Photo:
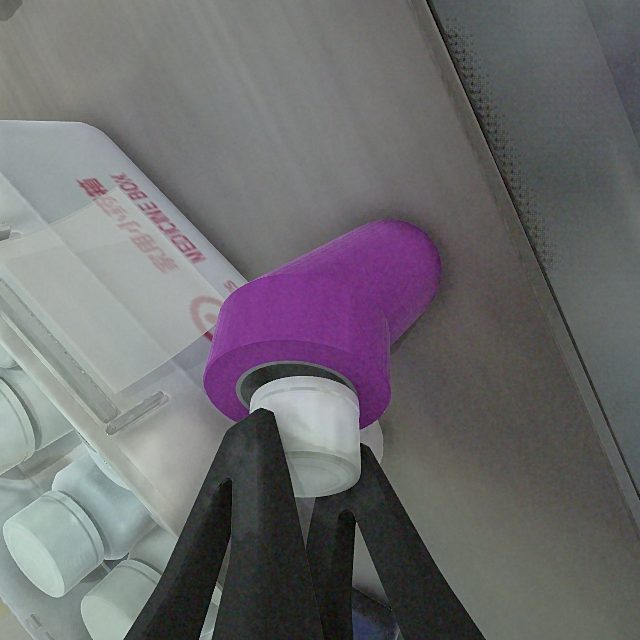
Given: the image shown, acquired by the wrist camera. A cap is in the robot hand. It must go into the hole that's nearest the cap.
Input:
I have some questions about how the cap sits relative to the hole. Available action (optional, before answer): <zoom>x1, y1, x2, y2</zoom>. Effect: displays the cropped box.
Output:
<zoom>210, 330, 420, 540</zoom>
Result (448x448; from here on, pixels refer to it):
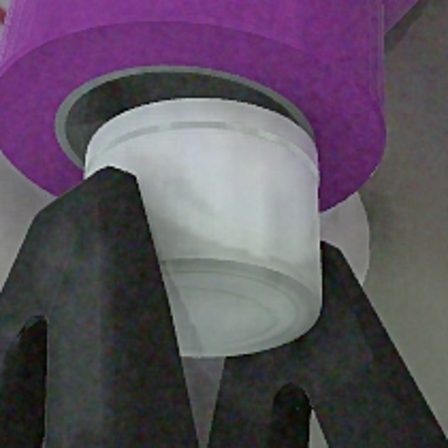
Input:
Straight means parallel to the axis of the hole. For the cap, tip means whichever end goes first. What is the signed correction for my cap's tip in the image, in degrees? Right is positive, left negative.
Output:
3.5°
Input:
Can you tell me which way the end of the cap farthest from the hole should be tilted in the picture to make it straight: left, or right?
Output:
Left
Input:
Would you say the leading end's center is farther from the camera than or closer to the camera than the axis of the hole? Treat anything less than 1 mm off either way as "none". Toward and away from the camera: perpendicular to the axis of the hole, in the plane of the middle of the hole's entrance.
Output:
farther
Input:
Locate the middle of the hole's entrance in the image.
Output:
[184, 141]
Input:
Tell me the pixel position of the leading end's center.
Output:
[202, 162]
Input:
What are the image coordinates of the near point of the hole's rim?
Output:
[190, 72]
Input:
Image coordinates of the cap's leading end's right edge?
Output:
[316, 166]
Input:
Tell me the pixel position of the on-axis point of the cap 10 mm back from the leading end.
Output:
[200, 243]
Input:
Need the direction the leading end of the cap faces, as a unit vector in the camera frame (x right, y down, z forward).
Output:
[0.00, -0.77, 0.64]
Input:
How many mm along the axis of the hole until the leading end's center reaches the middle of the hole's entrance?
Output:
1.4 mm
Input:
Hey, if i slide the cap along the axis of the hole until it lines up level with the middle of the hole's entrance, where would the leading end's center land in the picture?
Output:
[203, 151]
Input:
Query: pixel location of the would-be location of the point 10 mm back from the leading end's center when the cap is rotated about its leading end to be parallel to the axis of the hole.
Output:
[194, 242]
